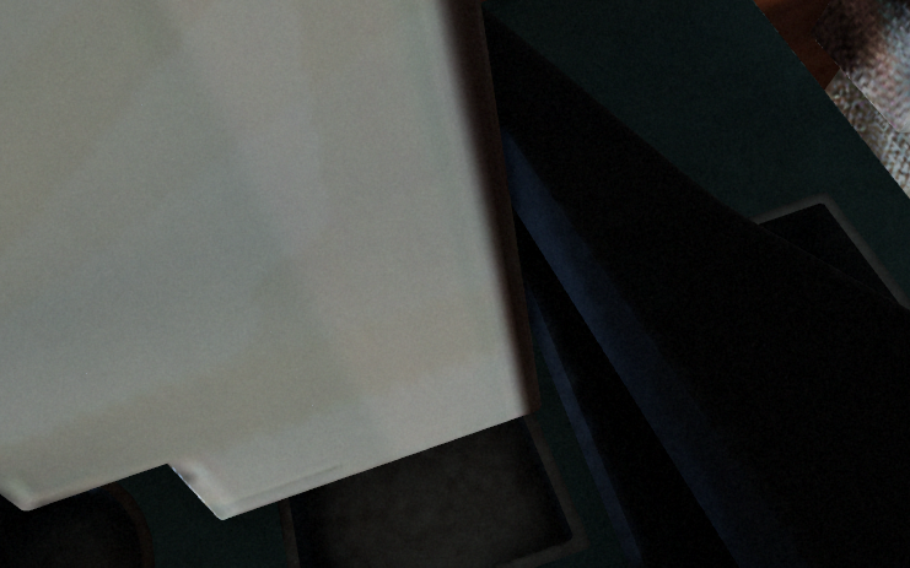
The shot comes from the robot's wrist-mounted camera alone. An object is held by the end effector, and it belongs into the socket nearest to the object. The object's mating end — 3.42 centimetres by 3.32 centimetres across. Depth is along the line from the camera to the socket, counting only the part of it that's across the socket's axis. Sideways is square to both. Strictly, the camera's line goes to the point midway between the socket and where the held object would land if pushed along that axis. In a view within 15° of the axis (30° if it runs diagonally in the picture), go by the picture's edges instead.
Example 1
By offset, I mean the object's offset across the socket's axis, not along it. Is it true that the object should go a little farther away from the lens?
No
